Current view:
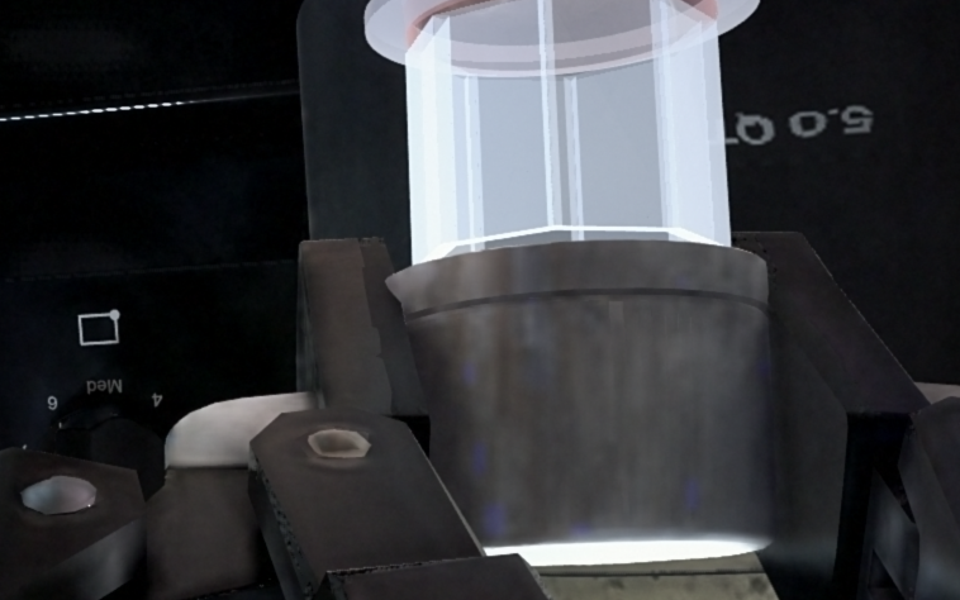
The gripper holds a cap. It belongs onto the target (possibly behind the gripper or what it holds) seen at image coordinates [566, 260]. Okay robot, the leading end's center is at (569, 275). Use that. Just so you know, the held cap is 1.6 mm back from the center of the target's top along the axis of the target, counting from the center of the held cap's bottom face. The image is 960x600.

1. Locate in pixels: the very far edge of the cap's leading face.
(571, 311)

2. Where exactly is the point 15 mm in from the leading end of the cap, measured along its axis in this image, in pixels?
(580, 453)

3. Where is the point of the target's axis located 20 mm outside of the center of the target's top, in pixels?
(579, 496)

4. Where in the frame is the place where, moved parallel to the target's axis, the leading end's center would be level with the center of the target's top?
(568, 256)

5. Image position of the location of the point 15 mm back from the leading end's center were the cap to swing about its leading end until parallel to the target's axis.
(579, 453)

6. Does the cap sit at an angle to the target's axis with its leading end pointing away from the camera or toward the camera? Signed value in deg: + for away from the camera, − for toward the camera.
0

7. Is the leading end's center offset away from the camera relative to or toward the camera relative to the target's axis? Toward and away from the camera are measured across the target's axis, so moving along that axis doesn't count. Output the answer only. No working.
Toward

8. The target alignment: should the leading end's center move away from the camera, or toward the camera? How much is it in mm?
Away, 2 mm
